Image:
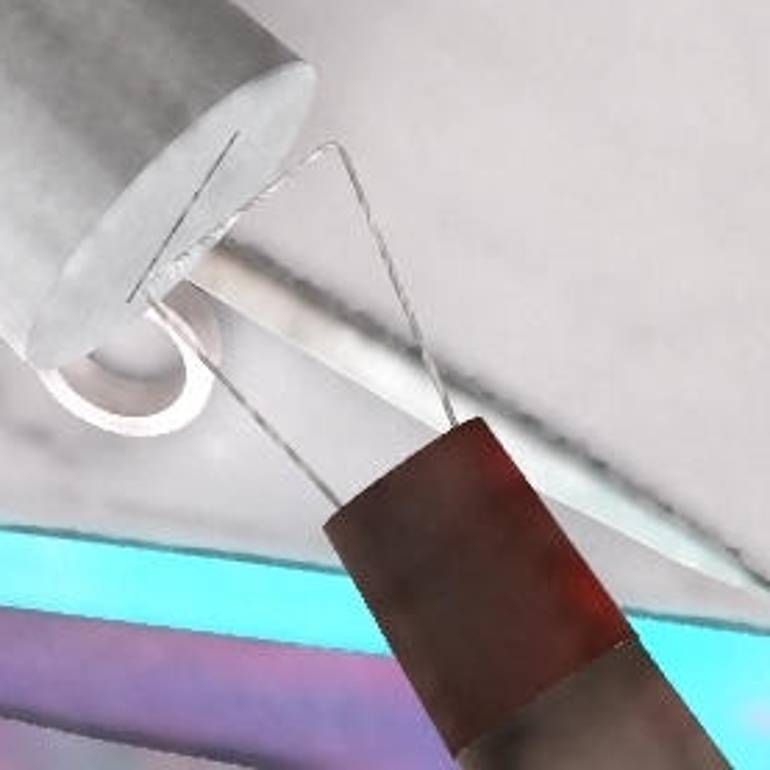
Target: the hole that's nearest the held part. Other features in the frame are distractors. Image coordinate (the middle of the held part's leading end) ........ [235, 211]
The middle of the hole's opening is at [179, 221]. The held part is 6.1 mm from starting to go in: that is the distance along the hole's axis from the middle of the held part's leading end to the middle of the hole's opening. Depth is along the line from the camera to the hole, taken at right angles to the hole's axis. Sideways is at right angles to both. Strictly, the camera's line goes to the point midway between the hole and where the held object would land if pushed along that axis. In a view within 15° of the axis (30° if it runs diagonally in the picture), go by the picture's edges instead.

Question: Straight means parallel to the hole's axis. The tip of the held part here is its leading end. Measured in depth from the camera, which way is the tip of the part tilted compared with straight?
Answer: Away from the camera
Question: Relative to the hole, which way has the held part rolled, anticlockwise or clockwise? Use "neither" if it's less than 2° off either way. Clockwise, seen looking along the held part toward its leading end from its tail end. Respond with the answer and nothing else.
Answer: Clockwise
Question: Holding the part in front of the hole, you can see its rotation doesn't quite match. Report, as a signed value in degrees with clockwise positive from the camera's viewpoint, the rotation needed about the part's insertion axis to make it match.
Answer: -30 degrees
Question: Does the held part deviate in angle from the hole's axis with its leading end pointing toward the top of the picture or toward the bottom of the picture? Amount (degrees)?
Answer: Up, 13°
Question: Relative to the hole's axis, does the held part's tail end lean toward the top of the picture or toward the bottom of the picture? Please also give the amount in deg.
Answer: Down, 13°
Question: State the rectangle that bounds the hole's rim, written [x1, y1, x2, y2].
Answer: [127, 130, 238, 304]
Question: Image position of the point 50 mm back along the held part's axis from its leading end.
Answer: [409, 484]
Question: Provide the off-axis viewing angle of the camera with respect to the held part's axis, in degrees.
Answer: 60°
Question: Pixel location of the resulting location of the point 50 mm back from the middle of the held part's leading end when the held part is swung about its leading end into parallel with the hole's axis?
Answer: [482, 443]
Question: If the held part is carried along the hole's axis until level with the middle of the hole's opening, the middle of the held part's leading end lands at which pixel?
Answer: [208, 186]
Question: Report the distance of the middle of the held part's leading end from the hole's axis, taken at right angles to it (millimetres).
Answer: 8 mm
